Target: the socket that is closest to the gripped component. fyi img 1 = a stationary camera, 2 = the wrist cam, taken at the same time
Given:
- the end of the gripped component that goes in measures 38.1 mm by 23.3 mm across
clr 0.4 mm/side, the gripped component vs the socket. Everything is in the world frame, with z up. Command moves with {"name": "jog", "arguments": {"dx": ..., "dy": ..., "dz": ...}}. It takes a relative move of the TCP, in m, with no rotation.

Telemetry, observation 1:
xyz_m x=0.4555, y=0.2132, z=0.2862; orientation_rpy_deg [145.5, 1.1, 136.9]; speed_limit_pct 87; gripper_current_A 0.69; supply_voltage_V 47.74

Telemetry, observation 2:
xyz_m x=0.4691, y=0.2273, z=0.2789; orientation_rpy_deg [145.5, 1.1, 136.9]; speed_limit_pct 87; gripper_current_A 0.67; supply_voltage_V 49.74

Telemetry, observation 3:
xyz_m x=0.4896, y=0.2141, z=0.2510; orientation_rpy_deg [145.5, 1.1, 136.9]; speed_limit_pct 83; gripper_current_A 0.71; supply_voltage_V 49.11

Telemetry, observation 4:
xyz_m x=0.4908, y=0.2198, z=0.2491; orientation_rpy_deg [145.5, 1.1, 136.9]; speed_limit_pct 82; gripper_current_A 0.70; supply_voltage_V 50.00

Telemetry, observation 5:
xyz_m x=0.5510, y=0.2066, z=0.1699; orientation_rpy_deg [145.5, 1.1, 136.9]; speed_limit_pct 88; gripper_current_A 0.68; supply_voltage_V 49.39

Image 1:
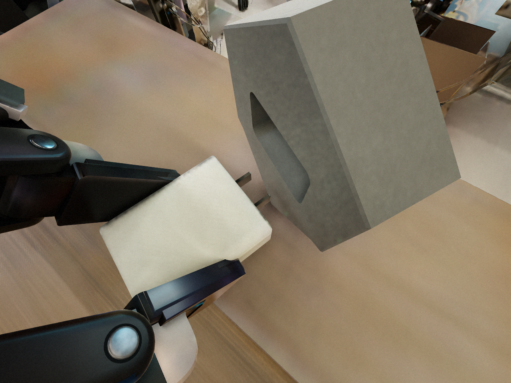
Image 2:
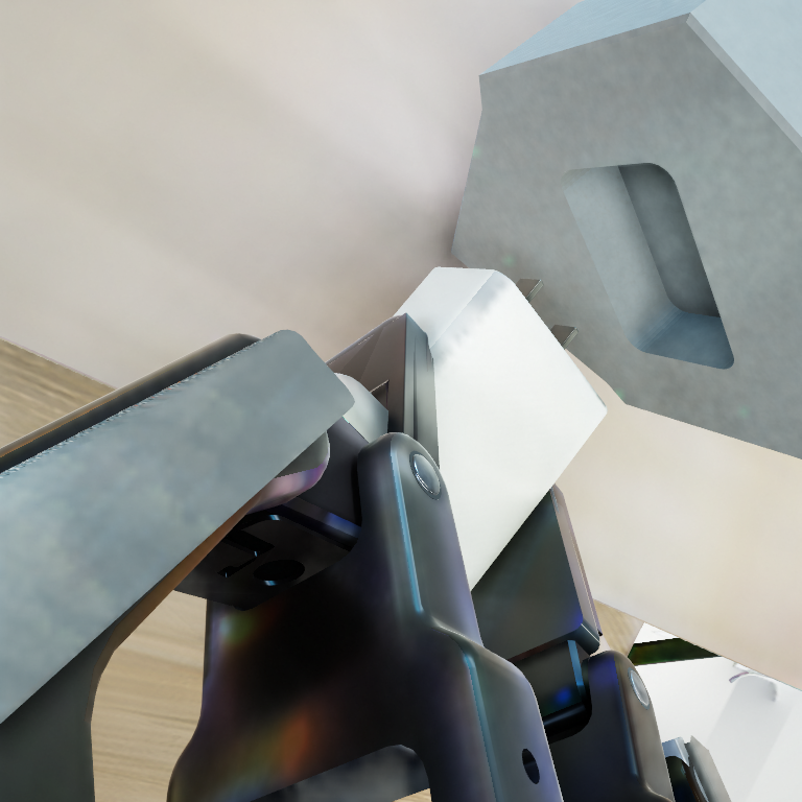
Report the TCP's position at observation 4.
x=0.4908, y=0.2198, z=0.2491
